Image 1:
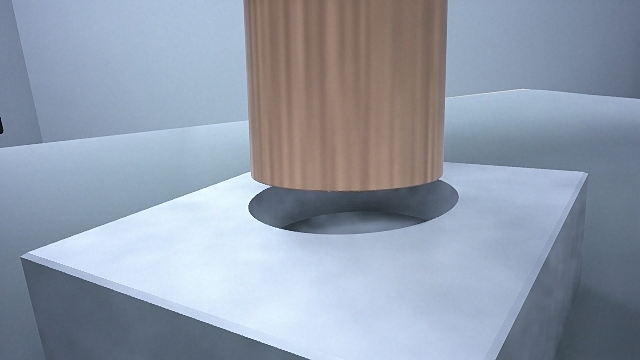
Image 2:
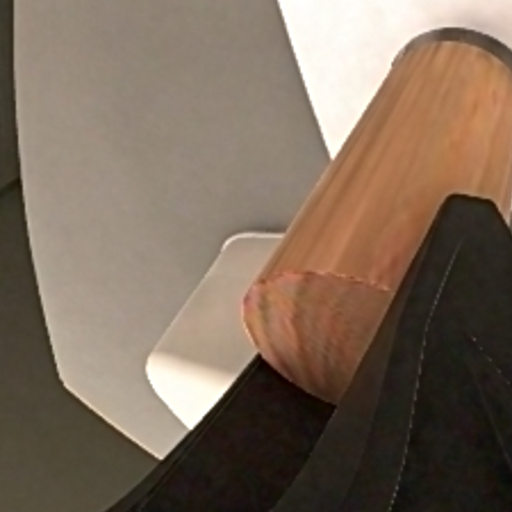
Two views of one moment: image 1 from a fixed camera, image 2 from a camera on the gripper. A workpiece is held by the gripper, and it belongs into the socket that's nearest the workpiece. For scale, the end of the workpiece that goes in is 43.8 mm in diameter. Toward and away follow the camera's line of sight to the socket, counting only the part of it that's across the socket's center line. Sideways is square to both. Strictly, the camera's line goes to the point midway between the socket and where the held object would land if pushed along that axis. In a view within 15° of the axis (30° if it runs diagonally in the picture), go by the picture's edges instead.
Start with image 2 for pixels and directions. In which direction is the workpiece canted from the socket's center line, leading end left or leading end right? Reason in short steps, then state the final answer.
Leading end at [453, 107]
50 mm back along its center line: [413, 212]
If it were straight, that would be at [393, 213]
The difference has a component of 17.0 px right
At about 4.35 px/mm, that's 17.0 / 4.35 = 3.9 mm
Its tail end leans asin(3.9 / 50) = 4° that way, so its leading end points left
=> Left
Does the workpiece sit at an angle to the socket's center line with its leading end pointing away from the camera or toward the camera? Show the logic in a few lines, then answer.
Leading end at [453, 107]
50 mm back along its center line: [413, 212]
If it were straight, that would be at [393, 213]
The difference has a component of 9.4 px toward the camera
At about 2.92 px/mm, that's 9.4 / 2.92 = 3.2 mm
Its tail end leans asin(3.2 / 50) = 4° that way, so its leading end points away from the camera
=> Away
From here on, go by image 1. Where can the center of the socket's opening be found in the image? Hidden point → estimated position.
[351, 195]
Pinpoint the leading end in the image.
[346, 173]
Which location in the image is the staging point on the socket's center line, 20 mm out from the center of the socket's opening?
[347, 111]
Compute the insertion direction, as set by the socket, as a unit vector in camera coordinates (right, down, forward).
[0.07, 0.96, 0.26]
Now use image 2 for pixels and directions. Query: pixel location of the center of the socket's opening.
[461, 99]
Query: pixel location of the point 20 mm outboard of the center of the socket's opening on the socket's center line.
[442, 134]
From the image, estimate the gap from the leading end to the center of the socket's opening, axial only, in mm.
5.7 mm
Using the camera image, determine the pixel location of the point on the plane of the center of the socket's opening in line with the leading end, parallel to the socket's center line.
[458, 97]
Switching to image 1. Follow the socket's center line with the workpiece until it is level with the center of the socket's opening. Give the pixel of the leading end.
[347, 196]
